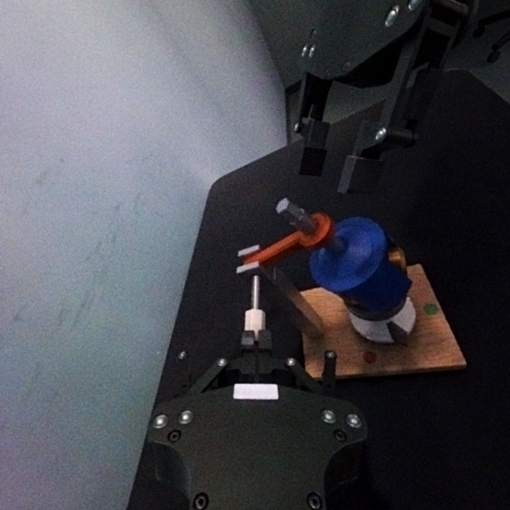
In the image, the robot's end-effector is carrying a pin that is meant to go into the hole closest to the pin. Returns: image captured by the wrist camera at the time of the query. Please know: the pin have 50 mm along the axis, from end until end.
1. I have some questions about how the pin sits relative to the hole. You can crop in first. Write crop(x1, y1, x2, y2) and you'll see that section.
crop(190, 240, 290, 340)
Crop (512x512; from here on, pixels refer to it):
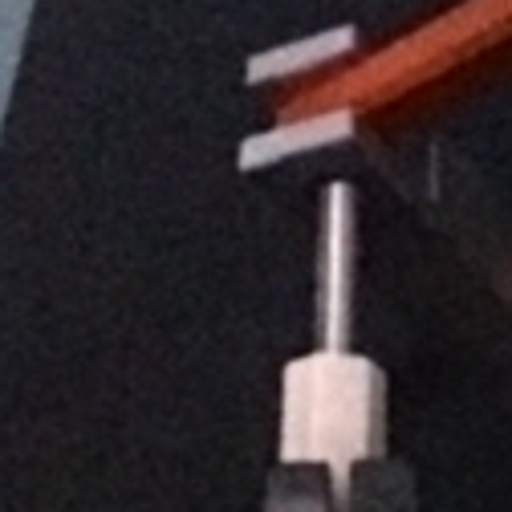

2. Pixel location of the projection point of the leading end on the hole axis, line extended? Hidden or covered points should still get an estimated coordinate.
(325, 200)

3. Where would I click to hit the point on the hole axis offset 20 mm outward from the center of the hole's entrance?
(320, 300)

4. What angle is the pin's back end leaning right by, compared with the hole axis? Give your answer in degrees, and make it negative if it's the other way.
0

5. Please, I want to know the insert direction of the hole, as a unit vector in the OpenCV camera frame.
[0.03, -0.80, 0.60]

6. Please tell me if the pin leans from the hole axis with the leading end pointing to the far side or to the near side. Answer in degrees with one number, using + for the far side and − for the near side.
-8

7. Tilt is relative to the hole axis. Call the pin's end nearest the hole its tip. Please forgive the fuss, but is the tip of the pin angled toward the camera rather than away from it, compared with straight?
Yes

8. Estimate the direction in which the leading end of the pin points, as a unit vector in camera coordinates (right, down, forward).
[0.03, -0.87, 0.49]

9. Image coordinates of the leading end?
(340, 187)

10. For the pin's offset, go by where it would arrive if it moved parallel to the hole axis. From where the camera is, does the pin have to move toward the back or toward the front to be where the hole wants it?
back

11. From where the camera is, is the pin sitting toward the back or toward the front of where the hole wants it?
front

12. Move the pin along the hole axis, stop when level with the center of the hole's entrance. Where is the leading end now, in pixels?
(341, 171)

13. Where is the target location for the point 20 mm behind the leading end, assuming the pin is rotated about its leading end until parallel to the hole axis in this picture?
(336, 305)

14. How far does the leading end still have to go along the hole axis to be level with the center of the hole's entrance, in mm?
3 mm

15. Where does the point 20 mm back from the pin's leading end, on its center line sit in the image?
(337, 312)

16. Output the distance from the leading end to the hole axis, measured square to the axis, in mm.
5
